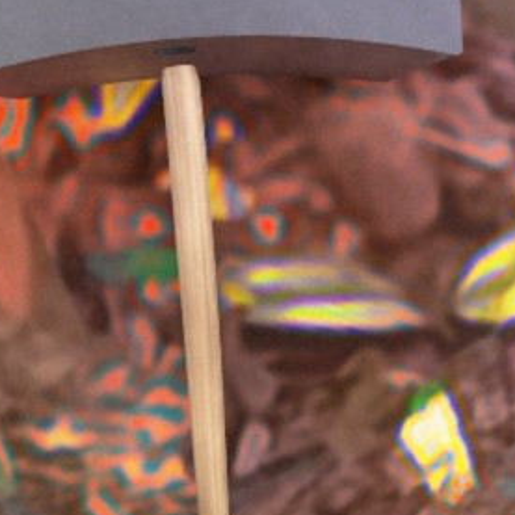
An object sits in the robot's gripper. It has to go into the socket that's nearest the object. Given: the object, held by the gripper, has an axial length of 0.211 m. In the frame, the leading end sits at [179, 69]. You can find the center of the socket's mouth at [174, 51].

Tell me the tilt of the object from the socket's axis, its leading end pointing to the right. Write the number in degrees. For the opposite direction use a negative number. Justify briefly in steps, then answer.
Leading end at [179, 69]
50 mm back along its center line: [206, 398]
If it were straight, that would be at [196, 383]
The difference has a component of 8.4 px to the right
At about 6.18 px/mm, that's 8.4 / 6.18 = 1.4 mm
Its back end leans asin(1.4 / 50) = 2° that way, so its leading end points to the left
So: -2
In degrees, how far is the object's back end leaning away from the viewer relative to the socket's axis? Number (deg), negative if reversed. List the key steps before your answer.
If it were straight, the object would be seen about 80° from end-on
It's seen about 73° from end-on
Its back end leans 80 - 73 = 7° toward the viewer, so its leading end points away from the viewer
So: -7
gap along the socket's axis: 3.1 mm
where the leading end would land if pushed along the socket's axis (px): [178, 48]
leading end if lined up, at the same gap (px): [175, 70]
